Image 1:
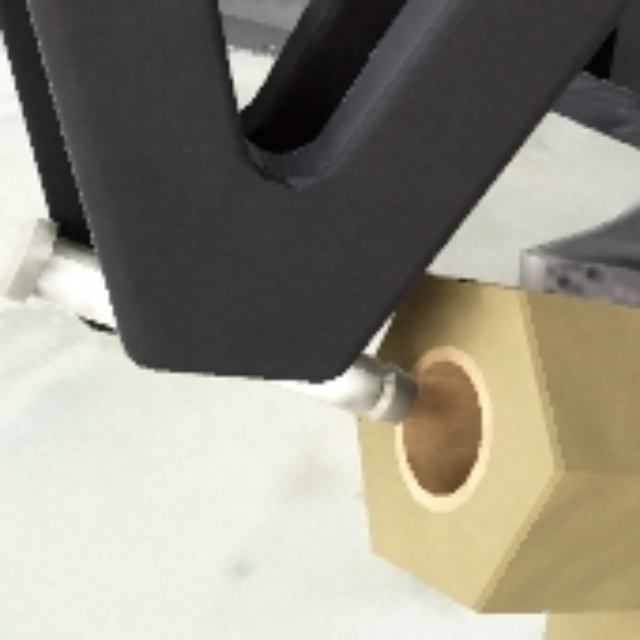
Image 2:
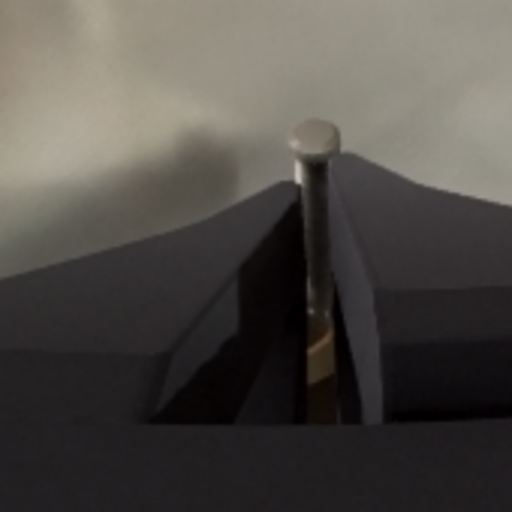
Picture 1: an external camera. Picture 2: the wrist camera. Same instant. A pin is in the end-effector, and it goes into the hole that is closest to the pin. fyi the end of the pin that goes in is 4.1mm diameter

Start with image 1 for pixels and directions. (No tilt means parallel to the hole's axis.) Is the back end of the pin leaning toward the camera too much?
No
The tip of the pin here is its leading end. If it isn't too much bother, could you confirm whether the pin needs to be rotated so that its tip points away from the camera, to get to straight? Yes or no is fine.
Yes
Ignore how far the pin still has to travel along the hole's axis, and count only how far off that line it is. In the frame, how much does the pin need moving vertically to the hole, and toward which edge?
1.6 mm, toward the bottom edge
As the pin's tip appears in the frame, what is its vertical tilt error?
Tip tilted down
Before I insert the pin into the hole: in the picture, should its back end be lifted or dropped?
Dropped
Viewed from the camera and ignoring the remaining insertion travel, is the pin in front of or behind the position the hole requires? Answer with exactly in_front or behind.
behind
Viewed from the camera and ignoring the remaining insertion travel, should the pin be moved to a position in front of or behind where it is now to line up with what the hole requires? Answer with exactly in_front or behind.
in_front
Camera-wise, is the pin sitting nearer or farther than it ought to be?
farther
